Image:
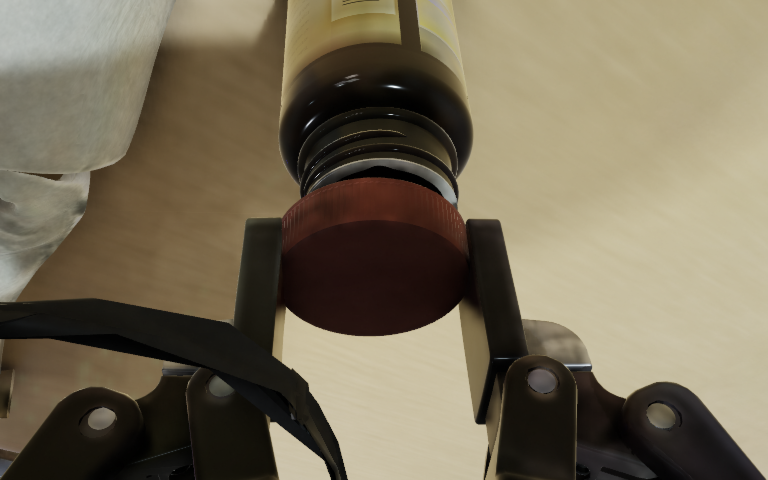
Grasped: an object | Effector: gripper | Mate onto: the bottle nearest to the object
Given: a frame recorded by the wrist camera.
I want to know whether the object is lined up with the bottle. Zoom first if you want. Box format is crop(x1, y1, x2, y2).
crop(200, 0, 550, 350)
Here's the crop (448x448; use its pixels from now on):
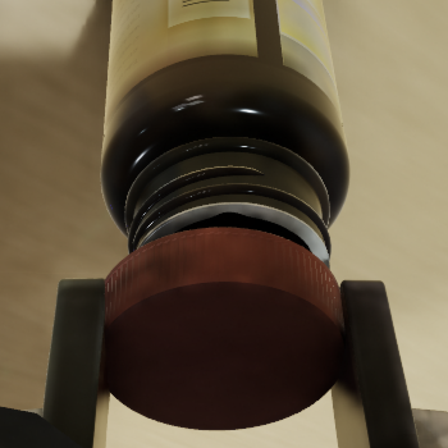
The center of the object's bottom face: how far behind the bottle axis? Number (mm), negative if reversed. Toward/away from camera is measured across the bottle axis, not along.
-1.6
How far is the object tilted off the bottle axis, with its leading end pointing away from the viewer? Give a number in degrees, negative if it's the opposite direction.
0
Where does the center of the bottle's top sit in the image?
[230, 276]
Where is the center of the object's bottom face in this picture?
[219, 312]
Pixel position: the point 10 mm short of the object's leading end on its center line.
[221, 360]
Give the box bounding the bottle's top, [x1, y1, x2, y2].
[131, 206, 328, 337]
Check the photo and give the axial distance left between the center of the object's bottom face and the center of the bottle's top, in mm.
9.2
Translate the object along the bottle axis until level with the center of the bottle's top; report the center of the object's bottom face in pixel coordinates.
[218, 271]
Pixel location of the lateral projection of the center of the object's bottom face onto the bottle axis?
[232, 317]
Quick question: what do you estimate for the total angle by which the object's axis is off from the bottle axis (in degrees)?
0
